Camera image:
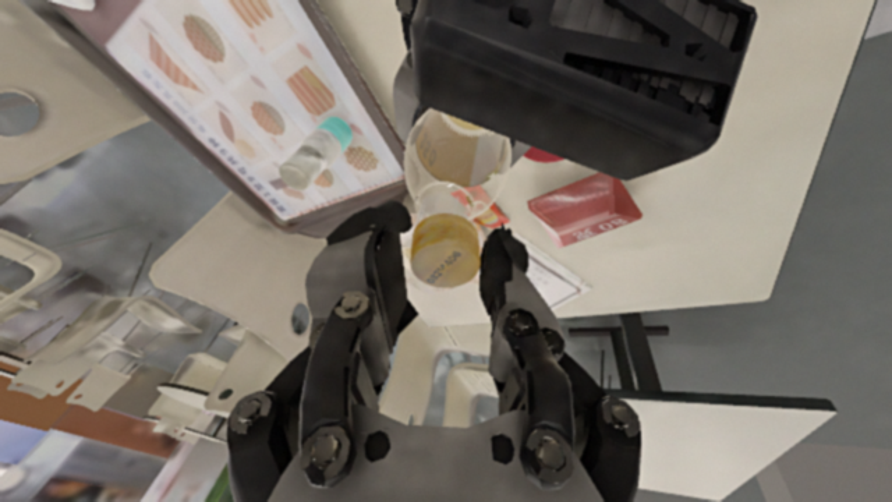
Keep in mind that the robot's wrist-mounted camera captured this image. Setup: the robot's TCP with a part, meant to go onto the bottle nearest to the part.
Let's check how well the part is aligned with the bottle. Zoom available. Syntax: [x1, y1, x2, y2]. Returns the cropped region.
[390, 160, 530, 300]
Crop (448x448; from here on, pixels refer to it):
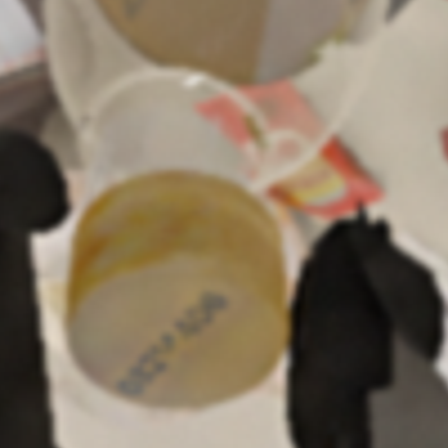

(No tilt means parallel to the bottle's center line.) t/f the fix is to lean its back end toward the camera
false

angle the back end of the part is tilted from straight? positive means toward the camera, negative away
+3.4°

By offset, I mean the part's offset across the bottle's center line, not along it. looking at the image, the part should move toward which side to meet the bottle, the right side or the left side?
the left side

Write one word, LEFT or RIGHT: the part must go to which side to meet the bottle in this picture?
LEFT

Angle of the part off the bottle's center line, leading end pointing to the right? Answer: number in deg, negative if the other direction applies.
-9.1

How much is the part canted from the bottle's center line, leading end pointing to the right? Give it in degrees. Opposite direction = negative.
-9.1

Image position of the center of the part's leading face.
(177, 252)

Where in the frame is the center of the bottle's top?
(158, 223)

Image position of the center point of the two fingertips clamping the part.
(178, 257)

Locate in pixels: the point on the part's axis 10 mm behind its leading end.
(177, 304)

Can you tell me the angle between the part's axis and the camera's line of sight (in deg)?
42.7 degrees

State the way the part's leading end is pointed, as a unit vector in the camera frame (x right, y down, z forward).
[0.00, -0.71, 0.71]

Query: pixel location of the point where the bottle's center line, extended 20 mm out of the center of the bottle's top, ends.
(129, 329)

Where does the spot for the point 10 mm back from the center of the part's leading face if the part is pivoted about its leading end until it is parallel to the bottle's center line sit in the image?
(164, 304)

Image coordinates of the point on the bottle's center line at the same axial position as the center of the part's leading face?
(152, 245)

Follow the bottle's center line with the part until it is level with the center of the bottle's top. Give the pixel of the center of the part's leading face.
(183, 230)
